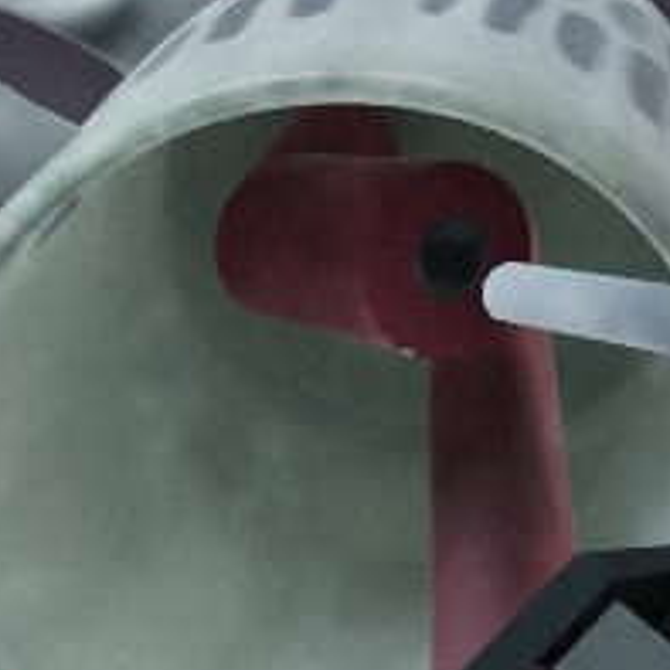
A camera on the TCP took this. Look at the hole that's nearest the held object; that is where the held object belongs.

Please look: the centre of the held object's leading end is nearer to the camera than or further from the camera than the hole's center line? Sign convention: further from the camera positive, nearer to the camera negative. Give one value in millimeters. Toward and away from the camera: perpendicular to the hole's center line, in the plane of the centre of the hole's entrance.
-2.6
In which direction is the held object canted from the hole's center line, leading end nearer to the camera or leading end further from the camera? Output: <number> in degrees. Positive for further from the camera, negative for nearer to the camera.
1.2
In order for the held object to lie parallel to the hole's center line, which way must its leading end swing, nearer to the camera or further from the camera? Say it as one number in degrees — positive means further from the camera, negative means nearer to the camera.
-1.2
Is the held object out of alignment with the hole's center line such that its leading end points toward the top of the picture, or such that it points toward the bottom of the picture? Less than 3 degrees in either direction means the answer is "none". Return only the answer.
none
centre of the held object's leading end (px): x=504, y=290
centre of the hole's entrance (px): x=452, y=257
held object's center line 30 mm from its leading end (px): x=666, y=318
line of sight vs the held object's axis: 32.6 degrees
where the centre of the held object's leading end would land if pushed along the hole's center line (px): x=428, y=278
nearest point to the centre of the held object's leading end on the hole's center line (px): x=528, y=268
